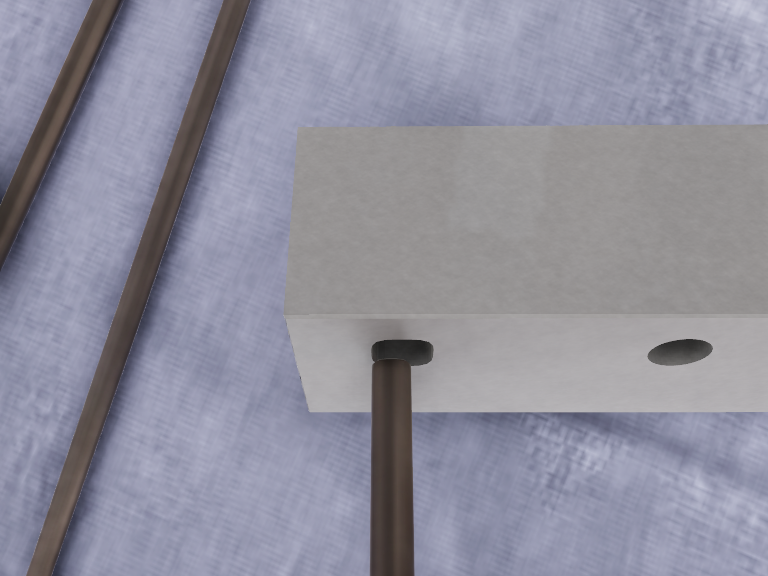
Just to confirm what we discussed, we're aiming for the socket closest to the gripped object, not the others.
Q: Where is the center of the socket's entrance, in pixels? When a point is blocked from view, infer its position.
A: (402, 353)
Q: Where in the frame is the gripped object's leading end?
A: (391, 365)
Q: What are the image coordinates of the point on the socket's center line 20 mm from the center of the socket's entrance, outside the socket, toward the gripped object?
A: (403, 476)
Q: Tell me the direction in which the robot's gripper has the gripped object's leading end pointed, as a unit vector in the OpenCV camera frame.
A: [0.00, -0.83, 0.55]
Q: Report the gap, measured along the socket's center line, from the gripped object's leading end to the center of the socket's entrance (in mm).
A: 1.3 mm
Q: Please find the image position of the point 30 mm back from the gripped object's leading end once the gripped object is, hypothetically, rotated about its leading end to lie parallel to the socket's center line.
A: (391, 559)
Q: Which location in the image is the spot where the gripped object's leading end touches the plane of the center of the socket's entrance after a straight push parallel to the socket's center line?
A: (391, 358)
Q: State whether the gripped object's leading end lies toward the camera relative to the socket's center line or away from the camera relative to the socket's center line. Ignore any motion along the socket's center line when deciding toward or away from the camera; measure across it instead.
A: away
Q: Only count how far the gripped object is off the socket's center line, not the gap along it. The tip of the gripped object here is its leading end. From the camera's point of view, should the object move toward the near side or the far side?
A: Toward the near side.
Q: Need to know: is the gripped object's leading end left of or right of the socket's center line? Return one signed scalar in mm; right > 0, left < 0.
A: -1.8
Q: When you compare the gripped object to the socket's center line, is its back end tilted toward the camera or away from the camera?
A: toward
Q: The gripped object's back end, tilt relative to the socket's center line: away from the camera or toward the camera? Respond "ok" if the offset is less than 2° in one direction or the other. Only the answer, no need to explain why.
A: toward
